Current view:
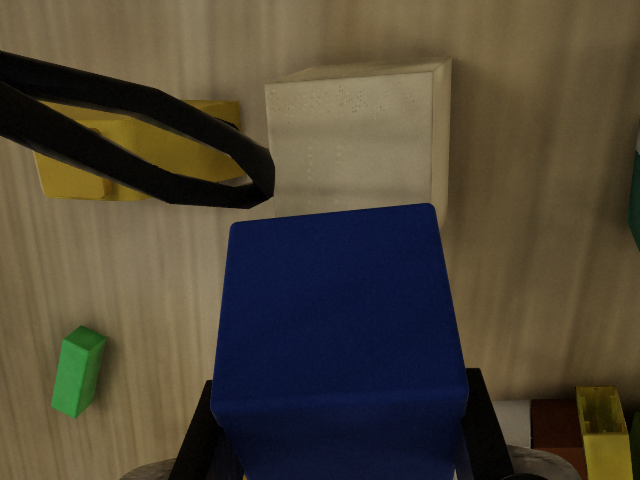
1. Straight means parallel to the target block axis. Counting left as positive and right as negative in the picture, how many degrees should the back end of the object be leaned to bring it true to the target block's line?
14°
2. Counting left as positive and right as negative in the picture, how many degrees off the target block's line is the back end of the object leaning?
-14°
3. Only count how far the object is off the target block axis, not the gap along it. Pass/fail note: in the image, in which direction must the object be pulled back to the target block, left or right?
Left
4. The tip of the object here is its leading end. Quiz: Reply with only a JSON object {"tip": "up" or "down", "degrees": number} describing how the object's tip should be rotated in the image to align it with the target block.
{"tip": "down", "degrees": 27}
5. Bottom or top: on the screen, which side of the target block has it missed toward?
bottom
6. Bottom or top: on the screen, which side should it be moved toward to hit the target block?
top
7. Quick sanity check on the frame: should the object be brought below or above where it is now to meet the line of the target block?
Above
